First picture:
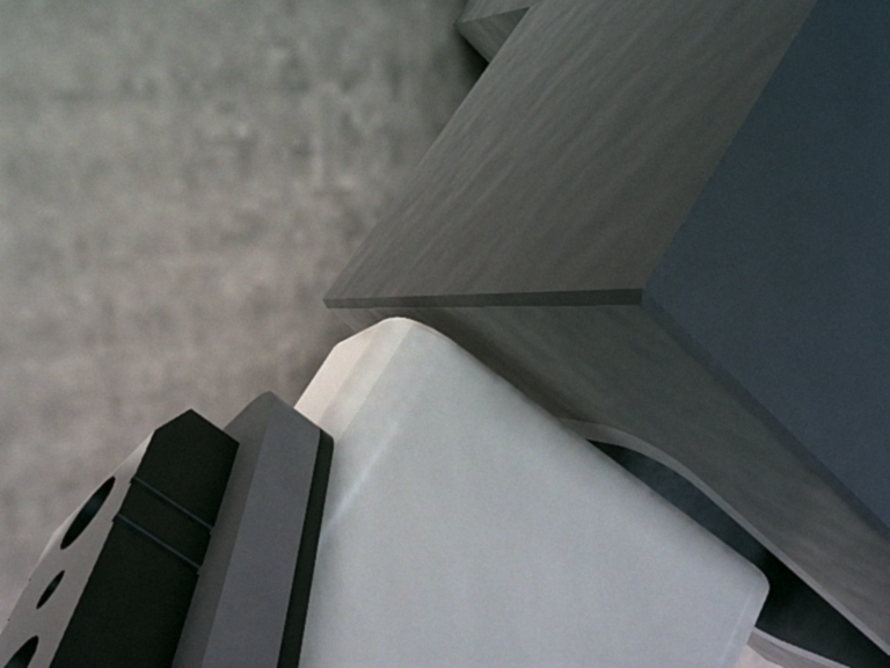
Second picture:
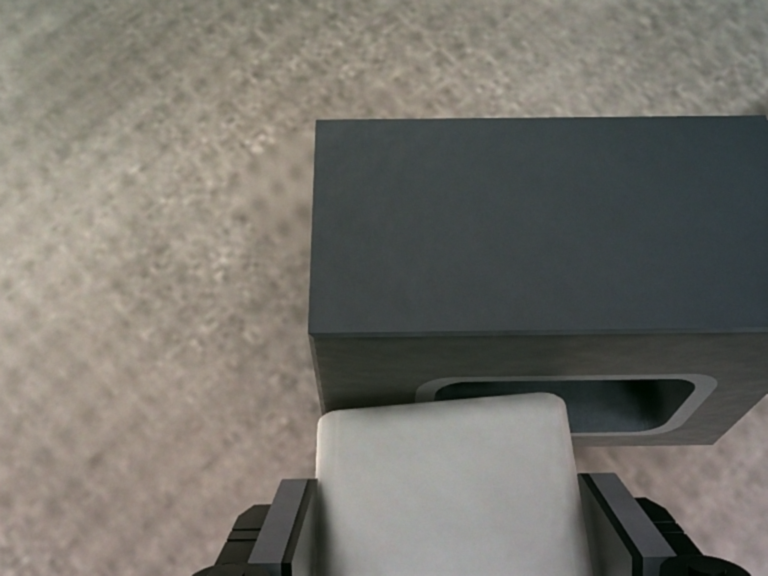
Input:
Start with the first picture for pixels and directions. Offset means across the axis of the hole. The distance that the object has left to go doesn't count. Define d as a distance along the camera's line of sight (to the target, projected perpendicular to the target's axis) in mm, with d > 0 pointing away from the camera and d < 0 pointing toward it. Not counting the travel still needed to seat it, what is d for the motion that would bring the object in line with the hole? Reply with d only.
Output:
10.6
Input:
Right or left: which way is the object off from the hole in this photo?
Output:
It's off to the left.
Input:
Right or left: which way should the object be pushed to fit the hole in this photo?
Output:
It should be pushed to the right.
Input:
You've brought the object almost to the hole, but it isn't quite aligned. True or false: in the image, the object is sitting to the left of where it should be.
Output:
True
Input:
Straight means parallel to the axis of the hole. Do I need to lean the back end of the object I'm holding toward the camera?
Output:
No.
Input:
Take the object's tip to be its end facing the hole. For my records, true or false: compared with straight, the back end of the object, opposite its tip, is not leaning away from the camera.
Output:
True
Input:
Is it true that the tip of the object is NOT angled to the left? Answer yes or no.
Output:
no
